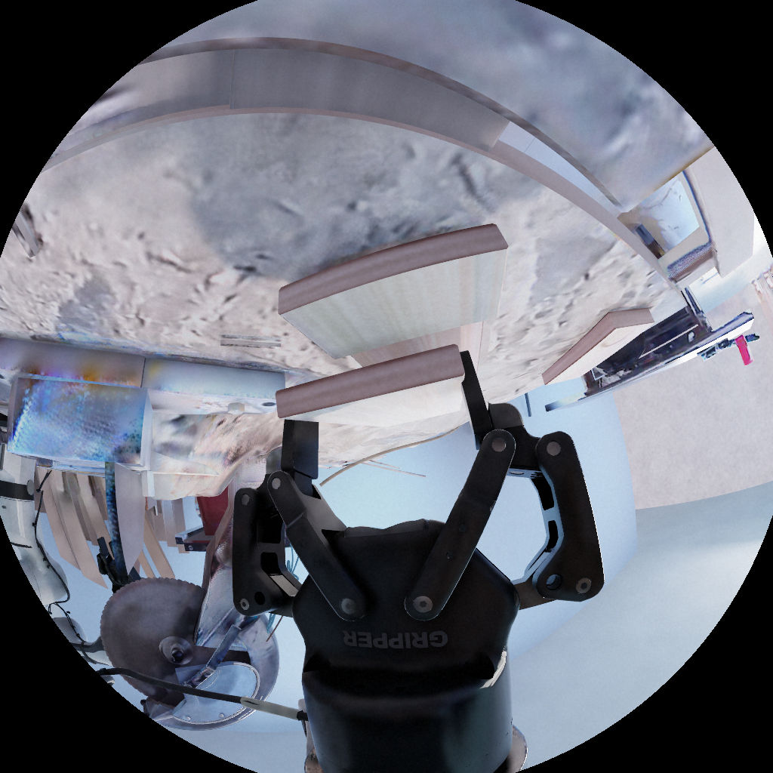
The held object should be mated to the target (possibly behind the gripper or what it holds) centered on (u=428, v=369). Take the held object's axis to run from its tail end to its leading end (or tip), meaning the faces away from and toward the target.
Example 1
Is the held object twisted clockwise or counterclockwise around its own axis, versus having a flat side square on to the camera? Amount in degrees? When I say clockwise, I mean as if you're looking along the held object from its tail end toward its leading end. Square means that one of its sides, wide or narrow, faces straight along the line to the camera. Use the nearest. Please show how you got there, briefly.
Across its leading end, its midline runs from (350, 408) to (458, 383)
Square to the camera, that would run from (347, 407) to (457, 385)
So it's rolled about 10° counterclockwise
Final answer: Counterclockwise, 10°
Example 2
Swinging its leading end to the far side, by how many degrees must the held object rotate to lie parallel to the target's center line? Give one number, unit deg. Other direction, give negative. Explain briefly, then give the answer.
If it were straight, the held object would be seen about 75° from end-on
It's seen about 81° from end-on
Its tail end leans 81 - 75 = 6° to the far side, so its leading end points to the near side
Final answer: 6
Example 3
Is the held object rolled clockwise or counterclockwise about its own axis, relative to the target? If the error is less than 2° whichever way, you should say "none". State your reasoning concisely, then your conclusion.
Across its leading end, its midline runs from (350, 408) to (458, 383)
Matched to the target, that would run from (350, 408) to (458, 383)
So it's rolled about 0°
Final answer: none
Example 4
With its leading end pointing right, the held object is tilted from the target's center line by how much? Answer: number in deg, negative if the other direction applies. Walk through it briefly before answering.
Leading end at (402, 396)
10 mm back along its center line: (405, 411)
If it were straight, that would be at (405, 410)
The difference has a component of 0.1 px right
At about 1.49 px/mm, that's 0.1 / 1.49 = 0.1 mm
Its tail end leans asin(0.1 / 10) = 1° that way, so its leading end points left
Final answer: -1
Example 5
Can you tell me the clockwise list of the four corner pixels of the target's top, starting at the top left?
(323, 332), (488, 287), (475, 387), (401, 404)
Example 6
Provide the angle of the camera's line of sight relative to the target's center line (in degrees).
71°
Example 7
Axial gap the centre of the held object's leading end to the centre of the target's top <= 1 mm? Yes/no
No
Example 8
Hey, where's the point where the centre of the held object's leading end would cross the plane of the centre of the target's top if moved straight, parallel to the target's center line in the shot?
(398, 372)
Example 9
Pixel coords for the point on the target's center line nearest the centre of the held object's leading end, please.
(433, 392)
